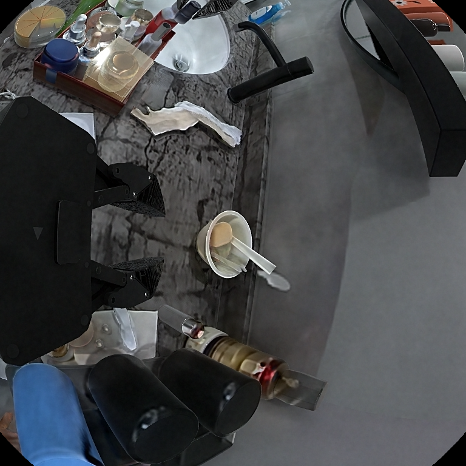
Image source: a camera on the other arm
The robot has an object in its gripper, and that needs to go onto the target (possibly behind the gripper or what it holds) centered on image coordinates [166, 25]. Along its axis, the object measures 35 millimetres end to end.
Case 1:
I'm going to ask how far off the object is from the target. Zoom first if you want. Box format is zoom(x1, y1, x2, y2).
zoom(120, 0, 220, 100)
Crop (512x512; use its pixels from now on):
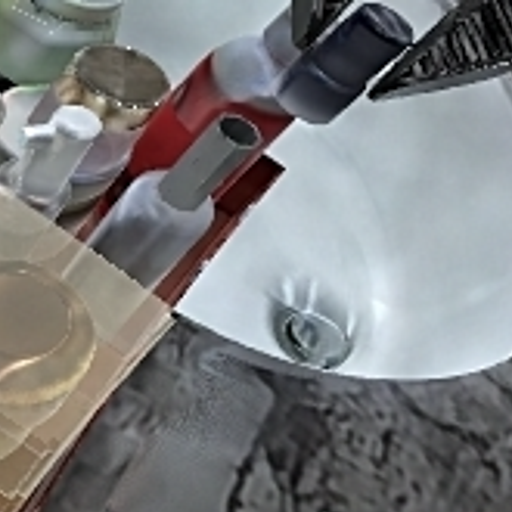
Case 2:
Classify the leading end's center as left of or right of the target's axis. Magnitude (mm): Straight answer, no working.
right, 7 mm
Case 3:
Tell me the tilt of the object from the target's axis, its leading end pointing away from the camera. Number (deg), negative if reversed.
-1
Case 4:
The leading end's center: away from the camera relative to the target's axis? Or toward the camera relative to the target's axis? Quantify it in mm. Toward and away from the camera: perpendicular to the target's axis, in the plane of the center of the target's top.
toward, 1 mm
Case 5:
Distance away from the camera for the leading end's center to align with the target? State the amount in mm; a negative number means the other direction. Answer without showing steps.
1
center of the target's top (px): [238, 131]
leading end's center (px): [303, 100]
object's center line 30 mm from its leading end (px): [376, 33]
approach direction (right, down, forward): [-0.74, 0.00, 0.67]
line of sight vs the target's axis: 57°
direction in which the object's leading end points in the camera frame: [-0.74, 0.02, 0.67]
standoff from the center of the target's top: 22 mm
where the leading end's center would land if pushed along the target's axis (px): [256, 146]
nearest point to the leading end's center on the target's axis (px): [285, 84]
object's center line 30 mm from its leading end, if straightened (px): [376, 34]
